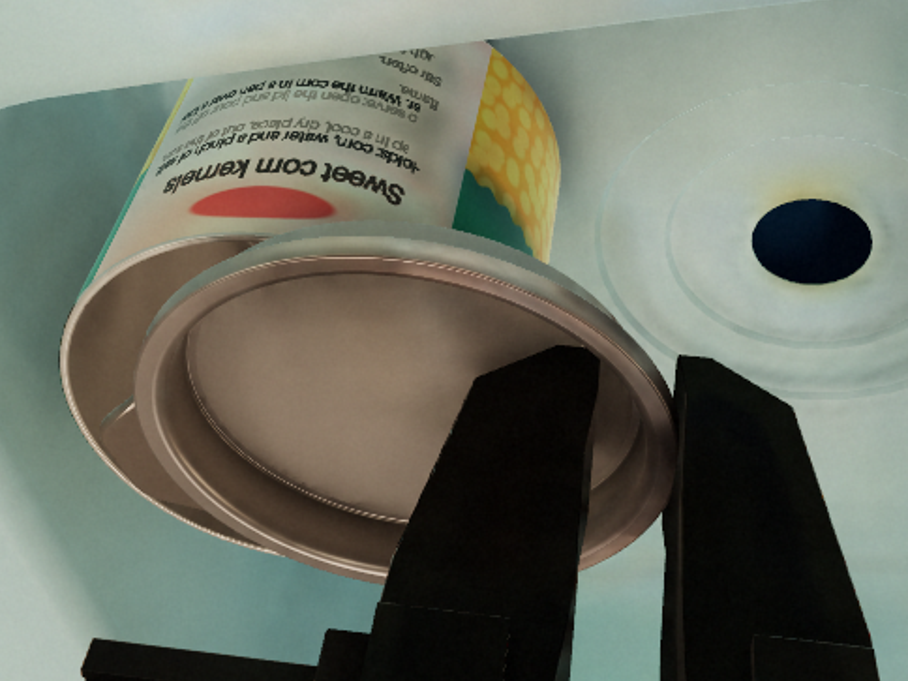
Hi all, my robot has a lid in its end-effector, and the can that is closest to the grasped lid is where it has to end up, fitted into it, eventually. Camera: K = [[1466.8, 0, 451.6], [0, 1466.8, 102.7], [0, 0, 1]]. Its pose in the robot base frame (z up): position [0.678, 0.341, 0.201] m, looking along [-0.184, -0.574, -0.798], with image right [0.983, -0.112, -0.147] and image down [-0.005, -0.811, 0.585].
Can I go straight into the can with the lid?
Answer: Not yet. Tilt the lid's back end 5° towards the camera, pivoting on its leading end. Move the lid 13.7 mm left and 17.1 mm away from the camera. Then guide it straight in.
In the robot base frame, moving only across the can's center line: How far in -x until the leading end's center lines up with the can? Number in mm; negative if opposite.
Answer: 18.6
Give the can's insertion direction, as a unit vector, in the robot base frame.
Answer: [0.00, 0.00, -1.00]
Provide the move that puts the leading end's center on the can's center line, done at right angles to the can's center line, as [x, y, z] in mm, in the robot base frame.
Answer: [-18.6, -11.6, 0.0]
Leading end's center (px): (413, 381)
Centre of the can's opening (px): (288, 413)
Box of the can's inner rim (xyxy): [69, 242, 513, 558]
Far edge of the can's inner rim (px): (256, 547)
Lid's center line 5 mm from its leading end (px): (406, 415)
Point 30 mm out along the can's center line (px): (223, 618)
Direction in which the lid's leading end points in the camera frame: [0.13, -0.65, 0.75]
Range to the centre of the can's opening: 19.1 cm
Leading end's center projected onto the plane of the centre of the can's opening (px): (420, 352)
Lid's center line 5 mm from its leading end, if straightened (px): (406, 413)
